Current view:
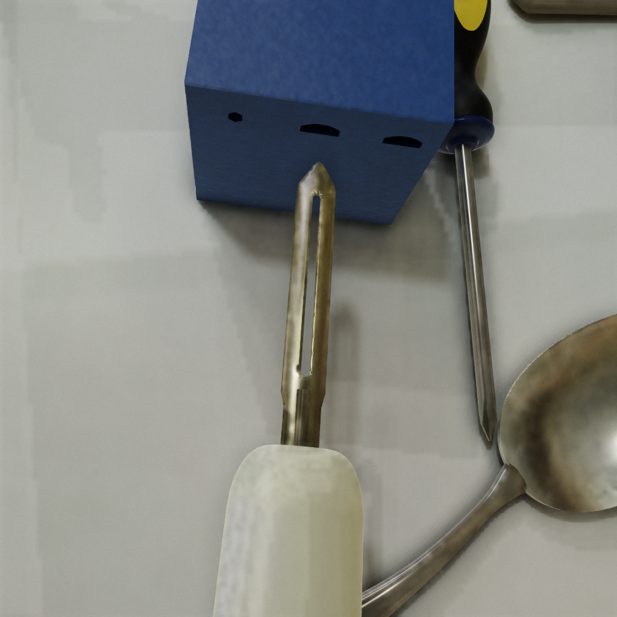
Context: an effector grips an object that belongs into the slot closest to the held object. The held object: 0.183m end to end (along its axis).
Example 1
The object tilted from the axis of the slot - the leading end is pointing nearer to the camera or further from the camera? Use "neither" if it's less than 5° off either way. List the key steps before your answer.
If it were straight, the object would be seen about 58° from end-on
It's seen about 58° from end-on
Its rear end leans 58 - 58 = 0°
Final answer: neither

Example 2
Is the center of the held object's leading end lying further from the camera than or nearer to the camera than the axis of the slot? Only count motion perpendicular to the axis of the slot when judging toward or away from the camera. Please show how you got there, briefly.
Leading end at [319, 162], slot at [320, 129]
Gap along the axis ≈ 11.6 mm
Pushed straight in, it lands at [322, 122]
Its miss has a component of 6.5 px nearer to the camera
Scale that way ≈ 2.32 px/mm
Offset = 6.5 / 2.32 = 2.8 mm
Final answer: nearer

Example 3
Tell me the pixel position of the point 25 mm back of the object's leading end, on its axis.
[312, 254]

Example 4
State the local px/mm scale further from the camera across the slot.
2.3

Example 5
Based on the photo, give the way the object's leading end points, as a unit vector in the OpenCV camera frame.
[0.07, -0.95, 0.31]
